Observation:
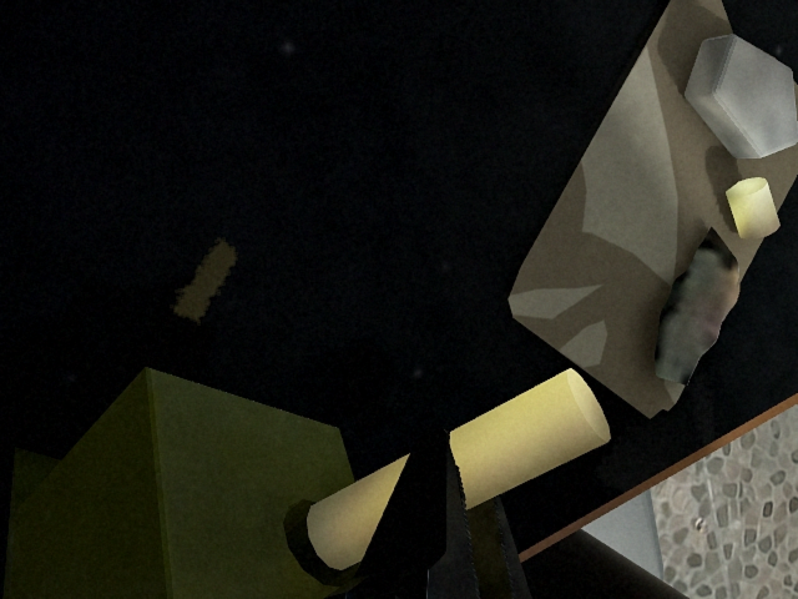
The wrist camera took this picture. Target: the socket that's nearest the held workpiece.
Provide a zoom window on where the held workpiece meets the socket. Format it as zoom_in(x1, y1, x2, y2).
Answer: zoom_in(210, 249, 560, 599)
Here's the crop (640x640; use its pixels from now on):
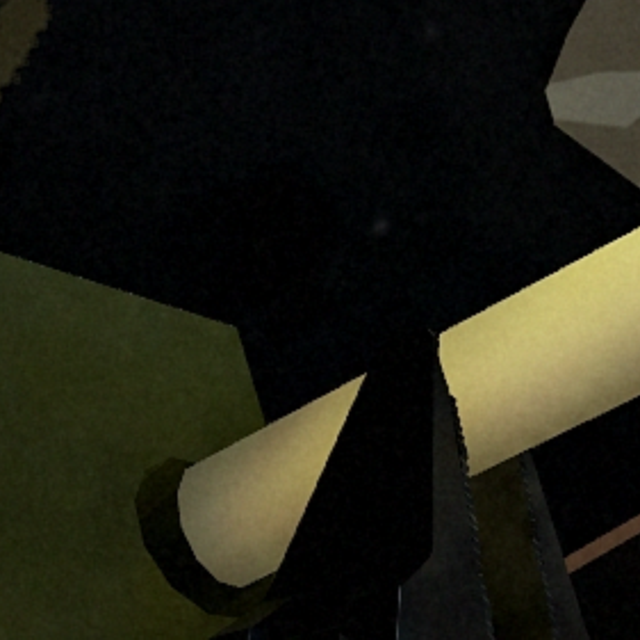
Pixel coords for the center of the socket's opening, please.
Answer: [206, 535]
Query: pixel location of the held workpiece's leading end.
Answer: [221, 522]
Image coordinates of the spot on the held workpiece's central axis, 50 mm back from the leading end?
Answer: [618, 321]
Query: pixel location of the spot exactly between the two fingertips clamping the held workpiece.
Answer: [446, 350]
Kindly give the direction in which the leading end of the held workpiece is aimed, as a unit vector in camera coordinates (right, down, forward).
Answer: [-0.79, 0.49, 0.37]
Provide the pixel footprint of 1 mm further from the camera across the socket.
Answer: 5.8
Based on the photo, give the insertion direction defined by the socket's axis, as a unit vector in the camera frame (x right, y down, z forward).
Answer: [-0.67, 0.64, 0.37]
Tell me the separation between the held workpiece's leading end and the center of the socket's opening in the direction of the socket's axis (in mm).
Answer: 2.8 mm
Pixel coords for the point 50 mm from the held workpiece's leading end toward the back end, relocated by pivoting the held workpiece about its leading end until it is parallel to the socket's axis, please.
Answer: [557, 242]
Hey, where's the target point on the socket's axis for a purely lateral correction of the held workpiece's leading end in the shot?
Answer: [222, 521]
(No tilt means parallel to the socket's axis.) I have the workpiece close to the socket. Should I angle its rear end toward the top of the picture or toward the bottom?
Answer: Top
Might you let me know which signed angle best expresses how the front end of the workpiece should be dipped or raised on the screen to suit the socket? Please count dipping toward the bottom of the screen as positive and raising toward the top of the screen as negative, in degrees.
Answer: +11°
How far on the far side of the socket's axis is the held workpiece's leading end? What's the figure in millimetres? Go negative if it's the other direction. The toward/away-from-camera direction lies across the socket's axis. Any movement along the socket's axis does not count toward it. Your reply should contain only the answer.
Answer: -0.3
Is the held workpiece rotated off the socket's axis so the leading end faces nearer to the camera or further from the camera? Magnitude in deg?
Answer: nearer, 1 deg
